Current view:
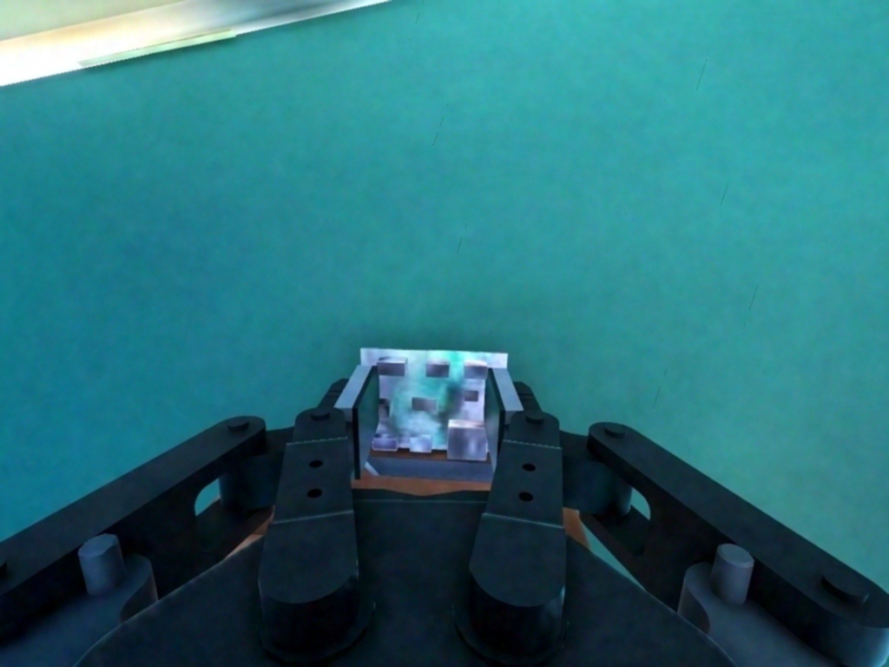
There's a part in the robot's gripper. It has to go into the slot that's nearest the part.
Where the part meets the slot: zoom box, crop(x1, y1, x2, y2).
crop(240, 230, 570, 560)
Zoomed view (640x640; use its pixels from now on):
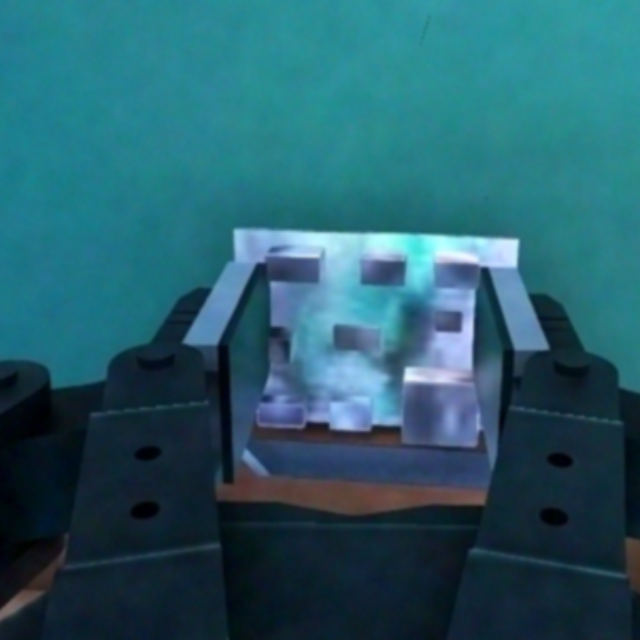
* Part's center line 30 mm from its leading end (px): (373, 282)
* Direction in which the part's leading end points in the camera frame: [-0.02, 0.97, 0.24]
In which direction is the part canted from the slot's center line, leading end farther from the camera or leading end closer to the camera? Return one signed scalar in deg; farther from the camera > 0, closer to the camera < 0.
0
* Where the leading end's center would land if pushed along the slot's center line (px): (370, 441)
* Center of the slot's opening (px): (390, 464)
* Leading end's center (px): (371, 433)
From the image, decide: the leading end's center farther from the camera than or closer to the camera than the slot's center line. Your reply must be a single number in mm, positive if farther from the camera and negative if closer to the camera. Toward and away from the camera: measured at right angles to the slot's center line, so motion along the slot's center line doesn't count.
8
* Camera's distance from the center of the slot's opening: 16.3 cm
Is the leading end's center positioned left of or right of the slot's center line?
Left
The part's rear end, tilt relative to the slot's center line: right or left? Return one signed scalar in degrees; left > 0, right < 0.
1
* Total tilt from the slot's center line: 1 deg
